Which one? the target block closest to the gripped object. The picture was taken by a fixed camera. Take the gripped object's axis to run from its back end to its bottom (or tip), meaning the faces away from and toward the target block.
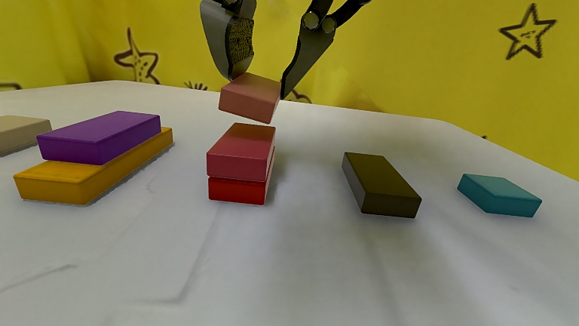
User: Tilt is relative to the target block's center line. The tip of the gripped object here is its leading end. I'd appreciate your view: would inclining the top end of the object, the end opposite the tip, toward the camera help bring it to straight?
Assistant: No

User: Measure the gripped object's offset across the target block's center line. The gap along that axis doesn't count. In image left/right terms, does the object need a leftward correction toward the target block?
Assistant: Yes

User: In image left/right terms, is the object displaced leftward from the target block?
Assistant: No

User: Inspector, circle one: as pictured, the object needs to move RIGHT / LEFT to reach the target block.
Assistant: Left

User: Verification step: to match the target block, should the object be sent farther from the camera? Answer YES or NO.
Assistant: NO

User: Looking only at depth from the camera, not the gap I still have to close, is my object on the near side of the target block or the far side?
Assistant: It's on the far side.

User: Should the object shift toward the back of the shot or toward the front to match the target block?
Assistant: Toward the front

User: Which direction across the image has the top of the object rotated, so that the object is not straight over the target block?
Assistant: Right

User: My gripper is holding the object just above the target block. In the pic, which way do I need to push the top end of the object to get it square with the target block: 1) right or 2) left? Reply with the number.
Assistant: 2
